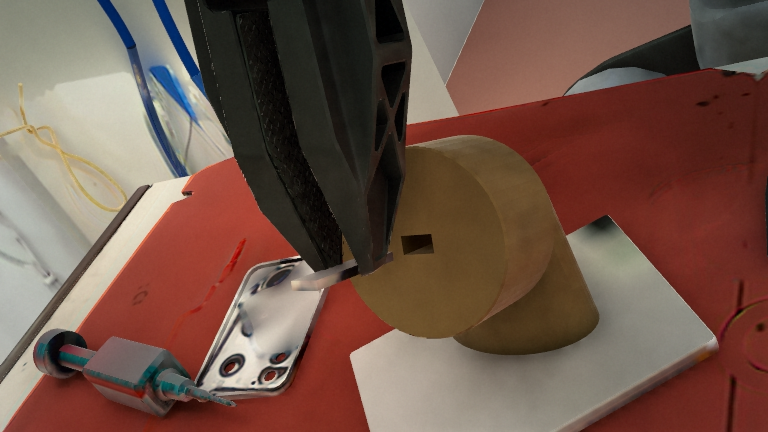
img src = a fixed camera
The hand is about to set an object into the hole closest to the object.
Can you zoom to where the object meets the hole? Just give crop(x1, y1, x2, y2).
crop(260, 150, 480, 370)
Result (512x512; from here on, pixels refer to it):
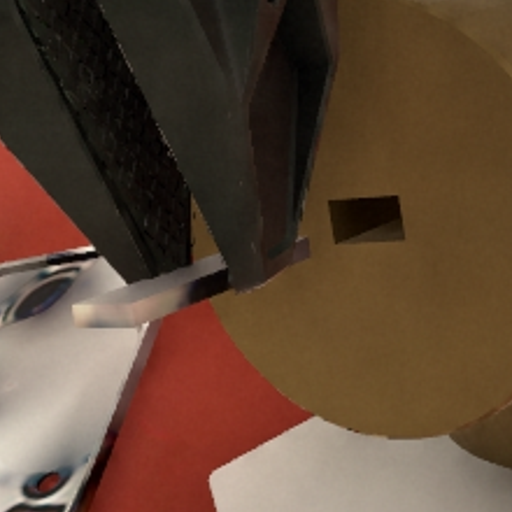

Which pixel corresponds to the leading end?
(291, 244)

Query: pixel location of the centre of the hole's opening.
(366, 220)

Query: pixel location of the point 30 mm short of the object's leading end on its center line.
(105, 313)

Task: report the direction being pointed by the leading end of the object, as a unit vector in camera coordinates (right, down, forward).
[0.49, -0.14, 0.86]

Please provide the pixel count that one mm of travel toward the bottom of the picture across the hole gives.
10.3

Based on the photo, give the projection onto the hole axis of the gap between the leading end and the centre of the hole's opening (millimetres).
14 mm

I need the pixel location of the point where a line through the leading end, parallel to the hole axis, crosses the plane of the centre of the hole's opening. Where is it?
(367, 214)

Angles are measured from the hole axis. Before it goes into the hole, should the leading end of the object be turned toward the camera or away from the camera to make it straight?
toward

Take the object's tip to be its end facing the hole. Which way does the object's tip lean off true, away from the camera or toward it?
Away

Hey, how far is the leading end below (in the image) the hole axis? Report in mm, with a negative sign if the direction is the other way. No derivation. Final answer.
0

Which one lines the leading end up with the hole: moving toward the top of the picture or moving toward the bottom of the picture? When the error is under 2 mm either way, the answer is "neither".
neither

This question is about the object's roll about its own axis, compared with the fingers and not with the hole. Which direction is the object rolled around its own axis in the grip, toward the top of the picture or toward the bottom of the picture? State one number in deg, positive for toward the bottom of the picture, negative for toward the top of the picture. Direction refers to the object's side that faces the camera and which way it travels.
2

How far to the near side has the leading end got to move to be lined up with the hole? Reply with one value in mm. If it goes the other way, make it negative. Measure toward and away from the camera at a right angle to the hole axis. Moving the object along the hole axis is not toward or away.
0

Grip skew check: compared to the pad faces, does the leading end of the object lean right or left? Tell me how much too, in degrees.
right, 1 deg
